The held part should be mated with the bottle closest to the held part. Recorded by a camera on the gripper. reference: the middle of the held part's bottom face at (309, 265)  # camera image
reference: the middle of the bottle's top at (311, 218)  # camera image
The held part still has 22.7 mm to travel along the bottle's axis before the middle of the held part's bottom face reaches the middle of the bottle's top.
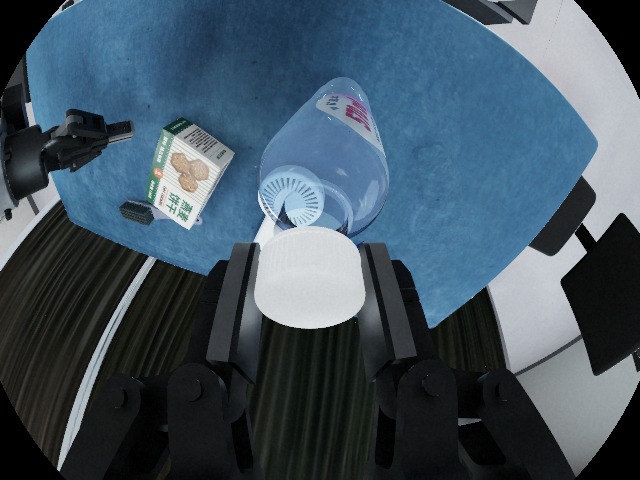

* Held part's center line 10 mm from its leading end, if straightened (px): (304, 291)
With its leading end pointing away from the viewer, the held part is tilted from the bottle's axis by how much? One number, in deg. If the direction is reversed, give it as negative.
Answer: 3
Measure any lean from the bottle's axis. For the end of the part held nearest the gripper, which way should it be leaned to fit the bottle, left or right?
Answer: left
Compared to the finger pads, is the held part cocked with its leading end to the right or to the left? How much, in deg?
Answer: 1 deg right
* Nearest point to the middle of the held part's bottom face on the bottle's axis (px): (301, 263)
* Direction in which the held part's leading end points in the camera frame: [-0.03, -0.68, 0.73]
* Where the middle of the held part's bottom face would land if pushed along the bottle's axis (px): (318, 219)
